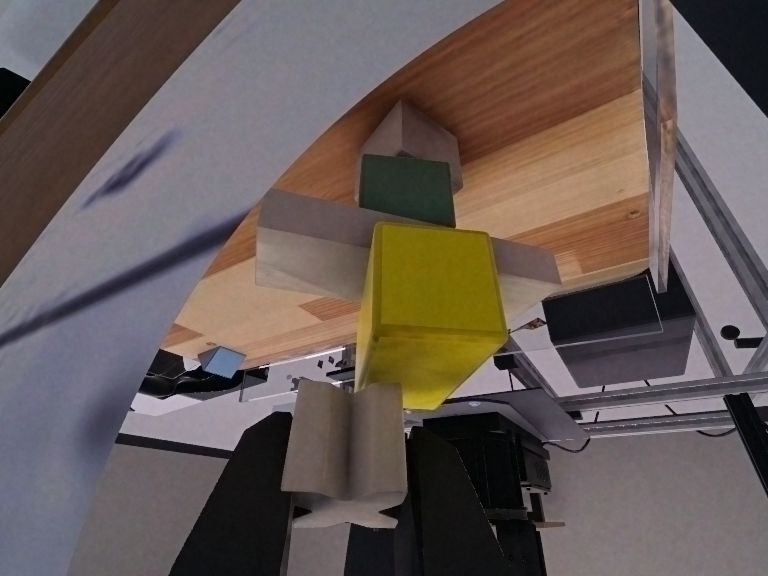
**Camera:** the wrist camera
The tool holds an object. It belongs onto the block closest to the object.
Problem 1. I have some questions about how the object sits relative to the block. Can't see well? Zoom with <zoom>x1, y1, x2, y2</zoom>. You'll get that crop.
<zoom>80, 126, 530, 576</zoom>
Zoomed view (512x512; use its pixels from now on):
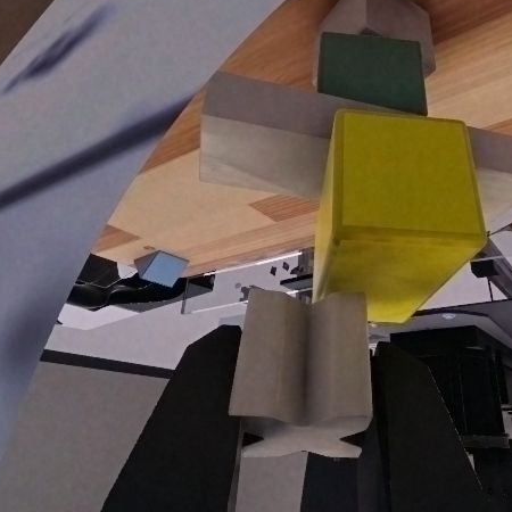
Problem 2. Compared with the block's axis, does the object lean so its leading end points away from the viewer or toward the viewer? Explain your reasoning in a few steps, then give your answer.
If it were straight, the object would be seen about 77° from end-on
It's seen about 61° from end-on
Its back end leans 77 - 61 = 16° toward the viewer, so its leading end points away from the viewer
=> away
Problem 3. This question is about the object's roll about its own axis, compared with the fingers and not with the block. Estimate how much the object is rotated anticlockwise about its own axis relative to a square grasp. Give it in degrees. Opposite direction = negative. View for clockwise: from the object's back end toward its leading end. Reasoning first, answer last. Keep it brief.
Across its leading end, its midline runs from (254, 318) to (363, 320)
Square in the fingers, that would run from (254, 315) to (362, 323)
So it's rolled about 5° anticlockwise
=> 5
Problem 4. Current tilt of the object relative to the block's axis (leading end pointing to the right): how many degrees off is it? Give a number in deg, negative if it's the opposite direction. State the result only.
-1
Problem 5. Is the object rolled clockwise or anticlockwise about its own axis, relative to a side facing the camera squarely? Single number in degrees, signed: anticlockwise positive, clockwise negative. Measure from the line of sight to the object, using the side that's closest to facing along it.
1
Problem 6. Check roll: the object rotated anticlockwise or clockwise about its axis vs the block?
anticlockwise
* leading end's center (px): (309, 319)
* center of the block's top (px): (379, 291)
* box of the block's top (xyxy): [311, 234, 491, 324]
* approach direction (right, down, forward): [0.01, -0.86, 0.52]
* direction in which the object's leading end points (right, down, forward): [-0.01, -0.69, 0.73]
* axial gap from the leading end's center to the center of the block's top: 6.4 mm
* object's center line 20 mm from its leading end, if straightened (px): (303, 419)
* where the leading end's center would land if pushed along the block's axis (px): (310, 291)
